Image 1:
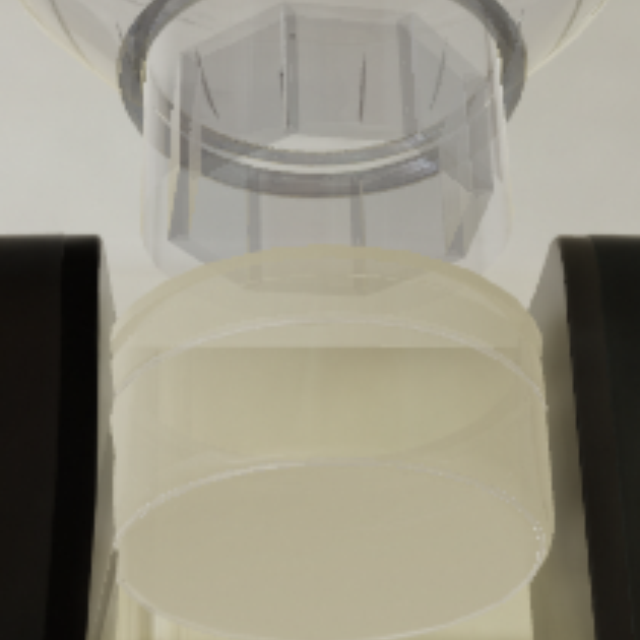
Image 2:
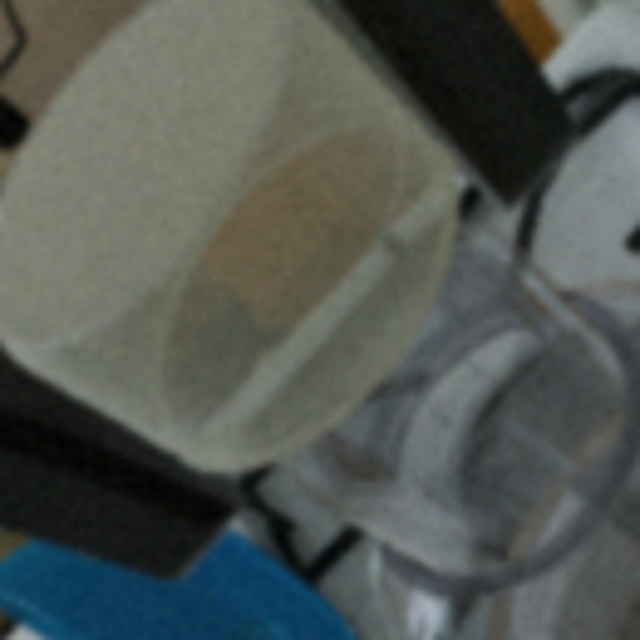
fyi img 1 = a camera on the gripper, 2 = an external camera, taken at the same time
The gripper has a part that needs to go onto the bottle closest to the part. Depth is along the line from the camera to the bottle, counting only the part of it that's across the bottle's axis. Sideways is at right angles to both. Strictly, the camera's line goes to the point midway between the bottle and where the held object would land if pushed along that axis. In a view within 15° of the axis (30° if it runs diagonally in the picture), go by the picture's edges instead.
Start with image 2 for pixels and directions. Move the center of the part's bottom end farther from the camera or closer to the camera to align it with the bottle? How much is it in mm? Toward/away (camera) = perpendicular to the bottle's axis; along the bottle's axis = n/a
Closer, 1 mm
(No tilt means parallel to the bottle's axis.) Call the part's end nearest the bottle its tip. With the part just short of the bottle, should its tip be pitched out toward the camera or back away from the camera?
Back away from the camera
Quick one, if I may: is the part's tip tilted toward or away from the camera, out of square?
Toward
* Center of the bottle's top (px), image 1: [327, 215]
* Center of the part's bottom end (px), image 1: [324, 368]
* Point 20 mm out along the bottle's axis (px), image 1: [337, 493]
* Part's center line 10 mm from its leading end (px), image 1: [327, 513]
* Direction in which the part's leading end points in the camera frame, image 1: [-0.04, -0.82, 0.57]
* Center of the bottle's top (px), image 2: [412, 372]
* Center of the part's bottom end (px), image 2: [293, 286]
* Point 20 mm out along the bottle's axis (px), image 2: [205, 206]
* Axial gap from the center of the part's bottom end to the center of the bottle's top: 12 mm
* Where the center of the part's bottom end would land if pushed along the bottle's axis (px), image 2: [403, 373]
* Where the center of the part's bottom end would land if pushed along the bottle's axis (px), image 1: [319, 210]
